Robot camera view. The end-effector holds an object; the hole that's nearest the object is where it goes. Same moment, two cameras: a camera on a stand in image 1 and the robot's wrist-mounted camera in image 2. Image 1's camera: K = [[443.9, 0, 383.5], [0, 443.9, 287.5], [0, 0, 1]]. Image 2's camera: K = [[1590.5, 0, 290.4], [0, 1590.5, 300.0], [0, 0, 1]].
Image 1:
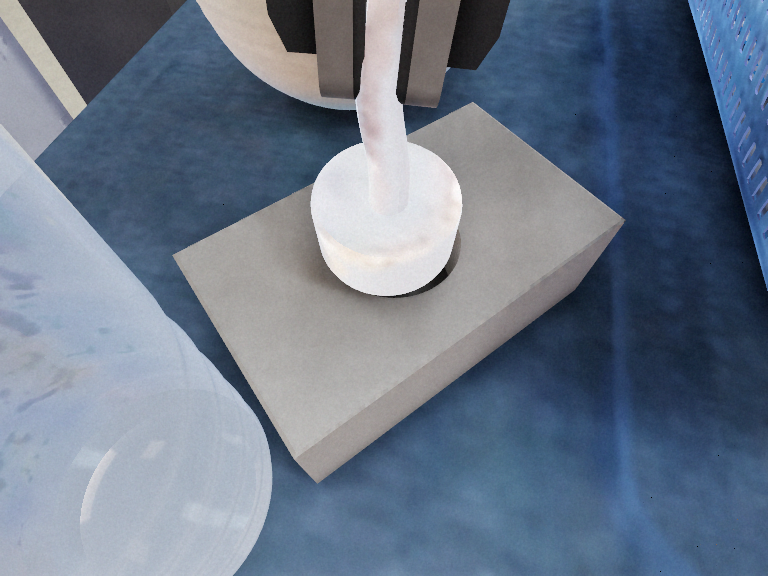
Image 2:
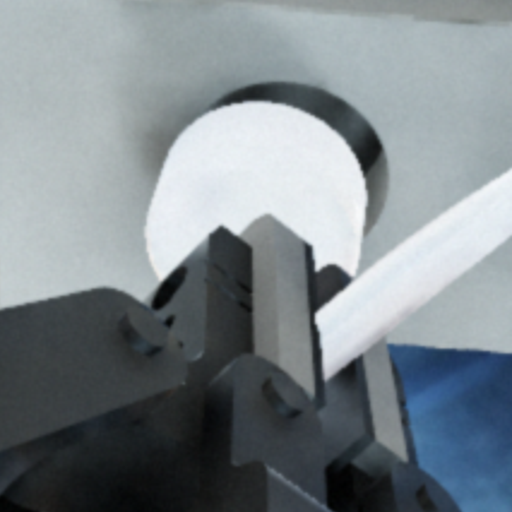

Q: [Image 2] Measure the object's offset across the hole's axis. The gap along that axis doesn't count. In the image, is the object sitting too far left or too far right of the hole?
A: Left
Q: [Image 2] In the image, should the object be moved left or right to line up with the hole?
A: Right
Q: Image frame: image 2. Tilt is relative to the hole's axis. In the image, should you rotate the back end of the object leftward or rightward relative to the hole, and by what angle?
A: Rightward, 3°
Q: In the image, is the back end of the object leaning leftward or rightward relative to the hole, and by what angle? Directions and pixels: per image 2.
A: Leftward, 3°
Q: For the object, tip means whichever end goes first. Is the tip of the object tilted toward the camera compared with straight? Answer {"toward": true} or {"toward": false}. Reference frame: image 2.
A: {"toward": true}
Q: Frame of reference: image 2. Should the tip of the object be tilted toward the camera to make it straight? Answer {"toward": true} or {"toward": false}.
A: {"toward": false}
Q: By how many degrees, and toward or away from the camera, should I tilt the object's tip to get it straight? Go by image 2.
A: 4 degrees, away from the camera.
